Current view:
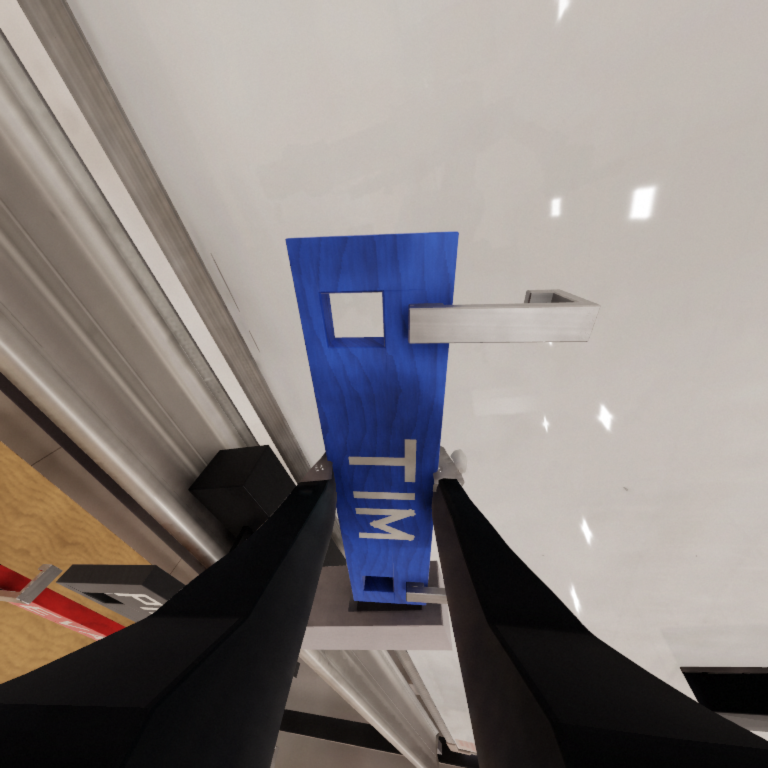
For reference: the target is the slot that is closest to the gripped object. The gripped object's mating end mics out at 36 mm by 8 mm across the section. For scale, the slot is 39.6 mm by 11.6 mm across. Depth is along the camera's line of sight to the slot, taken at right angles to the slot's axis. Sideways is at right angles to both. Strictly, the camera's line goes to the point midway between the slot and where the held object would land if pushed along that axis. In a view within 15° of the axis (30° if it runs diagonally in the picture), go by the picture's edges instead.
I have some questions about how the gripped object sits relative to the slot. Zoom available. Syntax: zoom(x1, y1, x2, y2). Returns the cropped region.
zoom(150, 320, 510, 680)
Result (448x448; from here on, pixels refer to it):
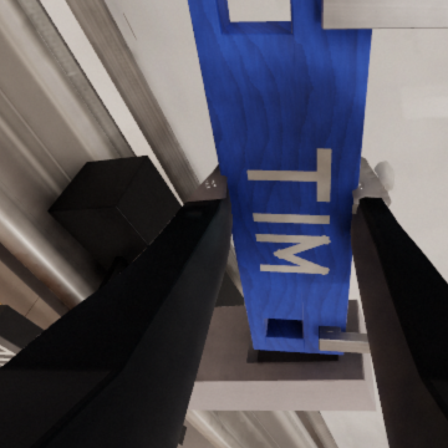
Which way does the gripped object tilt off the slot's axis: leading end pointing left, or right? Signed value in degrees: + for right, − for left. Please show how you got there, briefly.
Leading end at (298, 340)
50 mm back along its center line: (295, 268)
If it were straight, that would be at (262, 276)
The difference has a component of 32.0 px right
At about 3.18 px/mm, that's 32.0 / 3.18 = 10.1 mm
Its back end leans asin(10.1 / 50) = 12° that way, so its leading end points left
Answer: -12
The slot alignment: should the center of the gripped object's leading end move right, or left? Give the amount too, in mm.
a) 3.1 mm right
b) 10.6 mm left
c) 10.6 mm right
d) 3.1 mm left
d
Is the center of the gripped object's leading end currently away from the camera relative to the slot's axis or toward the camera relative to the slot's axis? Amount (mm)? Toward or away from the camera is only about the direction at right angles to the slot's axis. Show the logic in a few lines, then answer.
Leading end at (298, 340), slot at (292, 345)
Gap along the axis ≈ 9.3 mm
Pushed straight in, it lands at (303, 350)
Its miss has a component of 12.0 px toward the camera
Scale that way ≈ 2.57 px/mm
Offset = 12.0 / 2.57 = 4.7 mm
Answer: 4.7 mm toward
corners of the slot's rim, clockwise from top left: (250, 331), (336, 327), (338, 361), (246, 363)
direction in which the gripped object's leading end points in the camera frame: [0.04, 0.87, 0.49]
